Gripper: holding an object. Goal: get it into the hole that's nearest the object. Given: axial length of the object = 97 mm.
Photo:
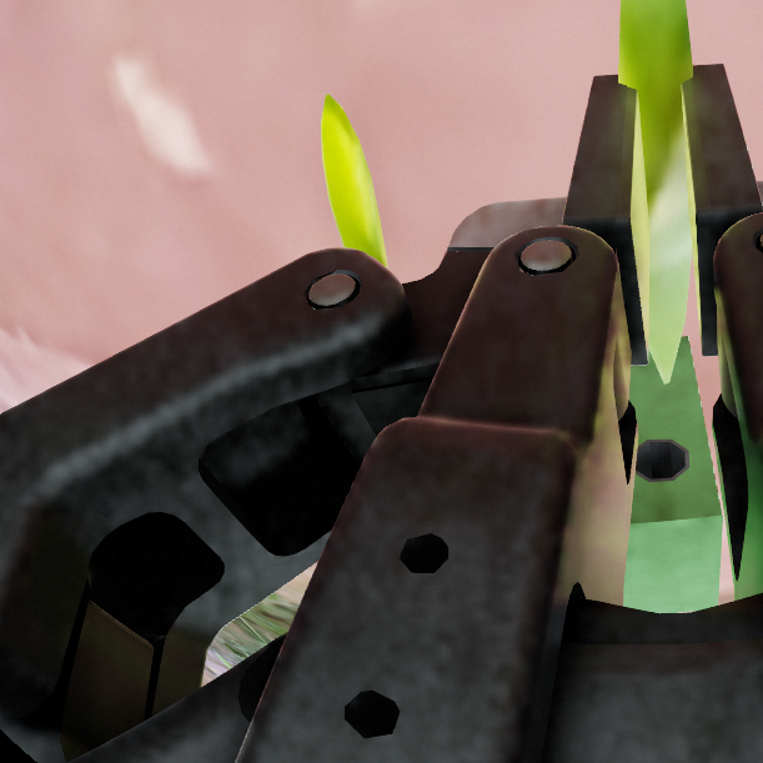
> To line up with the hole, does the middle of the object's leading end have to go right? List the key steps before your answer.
Leading end at (666, 383), hole at (659, 459)
Gap along the axis ≈ 27.4 mm
Pushed straight in, it lands at (670, 471)
Its miss has a component of 10.8 px right
Scale that way ≈ 4.72 px/mm
Offset = 10.8 / 4.72 = 2.3 mm
So: no
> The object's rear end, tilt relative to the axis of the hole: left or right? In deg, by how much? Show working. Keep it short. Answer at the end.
Leading end at (666, 383)
50 mm back along its center line: (657, 139)
If it were straight, that would be at (652, 135)
The difference has a component of 4.8 px right
At about 6.74 px/mm, that's 4.8 / 6.74 = 0.7 mm
Its rear end leans asin(0.7 / 50) = 1° that way, so its leading end points left
So: right, 1°
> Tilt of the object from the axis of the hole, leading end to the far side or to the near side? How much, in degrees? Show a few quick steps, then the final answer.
Leading end at (666, 383)
50 mm back along its center line: (657, 139)
If it were straight, that would be at (652, 135)
The difference has a component of 4.0 px to the near side
At about 2.46 px/mm, that's 4.0 / 2.46 = 1.6 mm
Its rear end leans asin(1.6 / 50) = 2° that way, so its leading end points to the far side
So: far side, 2°
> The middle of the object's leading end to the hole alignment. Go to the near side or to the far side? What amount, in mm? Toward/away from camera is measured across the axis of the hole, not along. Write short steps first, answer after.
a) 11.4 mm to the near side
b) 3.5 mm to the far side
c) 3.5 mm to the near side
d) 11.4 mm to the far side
Leading end at (666, 383), hole at (659, 459)
Gap along the axis ≈ 27.4 mm
Pushed straight in, it lands at (670, 471)
Its miss has a component of 12.1 px to the near side
Scale that way ≈ 3.43 px/mm
Offset = 12.1 / 3.43 = 3.5 mm
So: b
